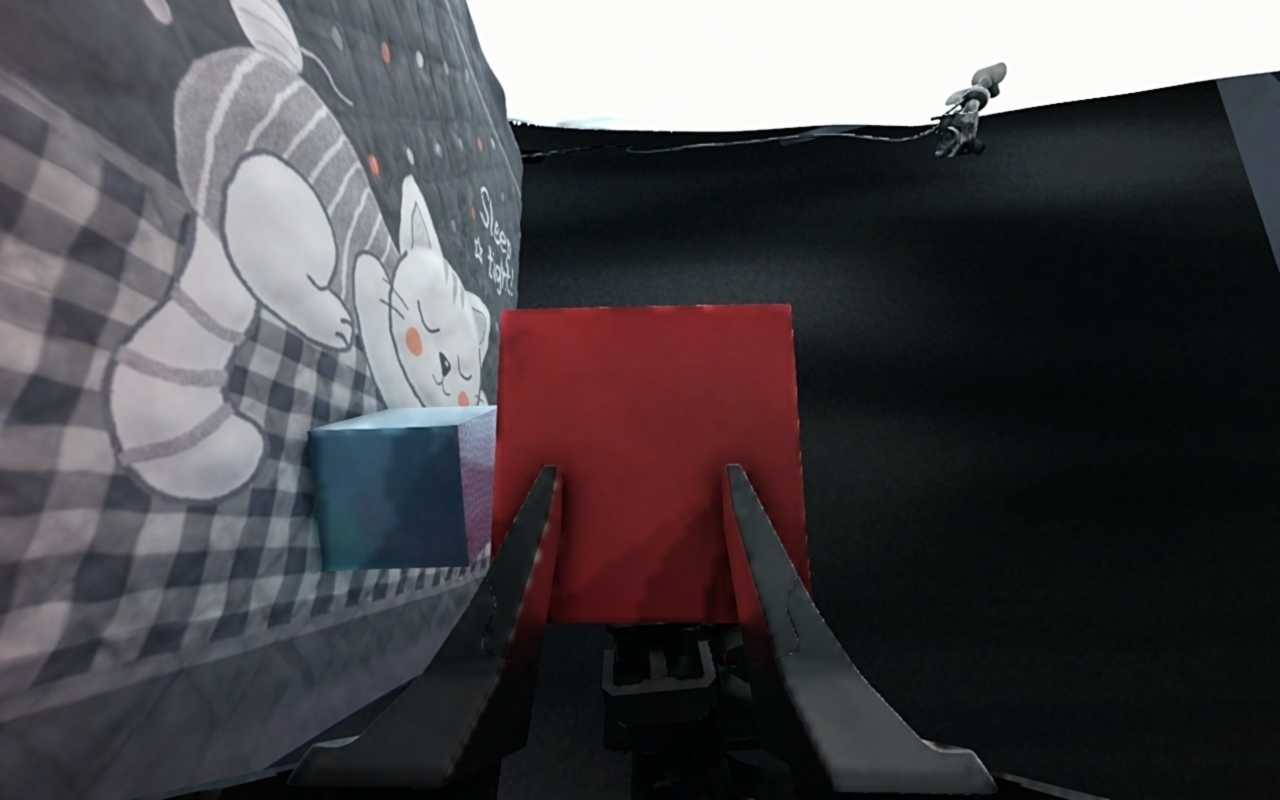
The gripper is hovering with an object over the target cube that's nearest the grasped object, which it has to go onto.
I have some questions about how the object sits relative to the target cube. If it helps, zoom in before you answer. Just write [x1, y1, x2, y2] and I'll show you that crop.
[320, 160, 880, 720]
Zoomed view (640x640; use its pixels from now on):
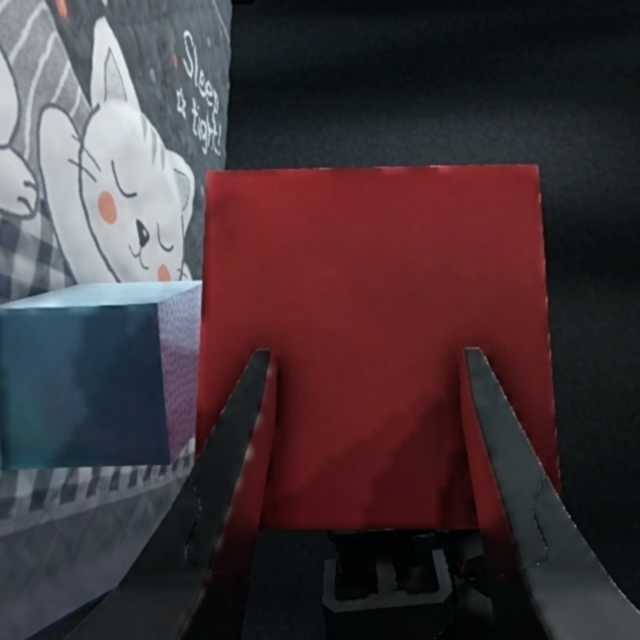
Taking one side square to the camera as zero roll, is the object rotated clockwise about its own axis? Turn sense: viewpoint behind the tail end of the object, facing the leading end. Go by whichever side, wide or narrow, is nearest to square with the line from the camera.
Yes
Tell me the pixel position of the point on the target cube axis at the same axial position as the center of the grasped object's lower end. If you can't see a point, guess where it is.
[253, 360]
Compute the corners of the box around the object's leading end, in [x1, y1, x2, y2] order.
[188, 170, 272, 531]
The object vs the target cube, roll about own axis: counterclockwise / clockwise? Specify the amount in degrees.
Clockwise, 18°
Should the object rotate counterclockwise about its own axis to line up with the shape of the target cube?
Yes
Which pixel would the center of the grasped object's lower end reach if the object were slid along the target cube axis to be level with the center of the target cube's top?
[178, 348]
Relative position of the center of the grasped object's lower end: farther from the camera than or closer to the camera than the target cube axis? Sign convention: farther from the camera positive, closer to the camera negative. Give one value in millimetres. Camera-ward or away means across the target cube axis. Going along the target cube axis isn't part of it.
-17
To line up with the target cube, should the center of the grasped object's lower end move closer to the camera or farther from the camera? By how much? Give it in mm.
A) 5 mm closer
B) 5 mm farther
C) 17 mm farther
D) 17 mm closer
C
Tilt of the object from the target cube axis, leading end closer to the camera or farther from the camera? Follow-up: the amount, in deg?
0°
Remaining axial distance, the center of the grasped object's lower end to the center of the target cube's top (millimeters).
25 mm
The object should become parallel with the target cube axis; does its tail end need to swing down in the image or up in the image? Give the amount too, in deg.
Up, 1°
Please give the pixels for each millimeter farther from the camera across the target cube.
0.8
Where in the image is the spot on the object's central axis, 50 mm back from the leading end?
[375, 345]
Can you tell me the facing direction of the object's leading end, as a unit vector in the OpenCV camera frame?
[-1.00, 0.01, 0.02]
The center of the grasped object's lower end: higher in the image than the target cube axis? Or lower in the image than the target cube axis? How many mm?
Higher, 5 mm
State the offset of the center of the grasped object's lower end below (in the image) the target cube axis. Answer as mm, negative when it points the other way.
-5
